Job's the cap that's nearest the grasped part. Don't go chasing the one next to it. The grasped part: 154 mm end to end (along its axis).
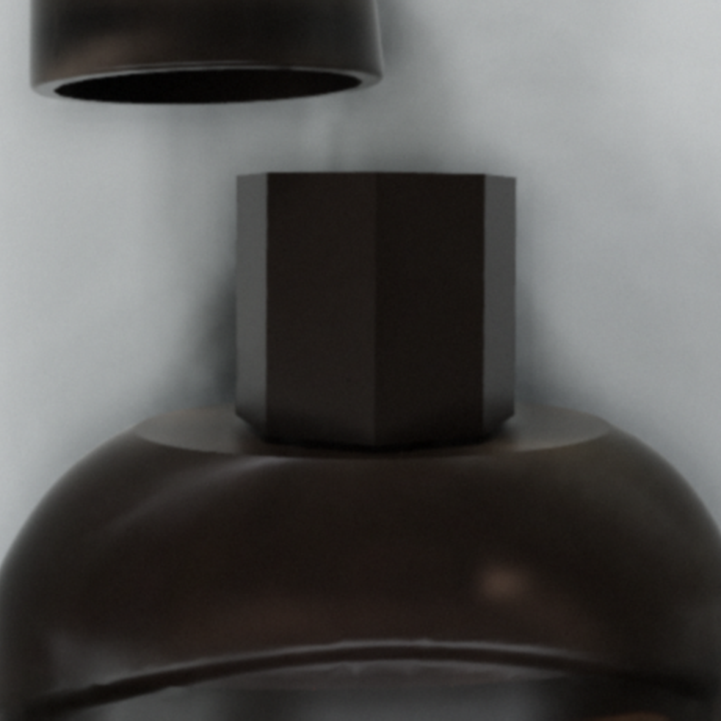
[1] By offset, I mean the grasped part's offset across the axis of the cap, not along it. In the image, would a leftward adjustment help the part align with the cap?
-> Yes
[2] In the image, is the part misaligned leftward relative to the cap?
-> No
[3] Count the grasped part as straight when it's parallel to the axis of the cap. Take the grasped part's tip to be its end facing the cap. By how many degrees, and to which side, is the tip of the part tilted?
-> 3° to the right
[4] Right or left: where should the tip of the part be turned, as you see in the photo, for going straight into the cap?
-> left
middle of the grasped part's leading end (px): (377, 175)
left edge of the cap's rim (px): (57, 93)
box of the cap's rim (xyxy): [53, 68, 359, 102]
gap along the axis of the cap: 9 mm
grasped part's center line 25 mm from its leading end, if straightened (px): (389, 440)
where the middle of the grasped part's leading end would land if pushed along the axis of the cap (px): (372, 82)
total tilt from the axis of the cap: 3°
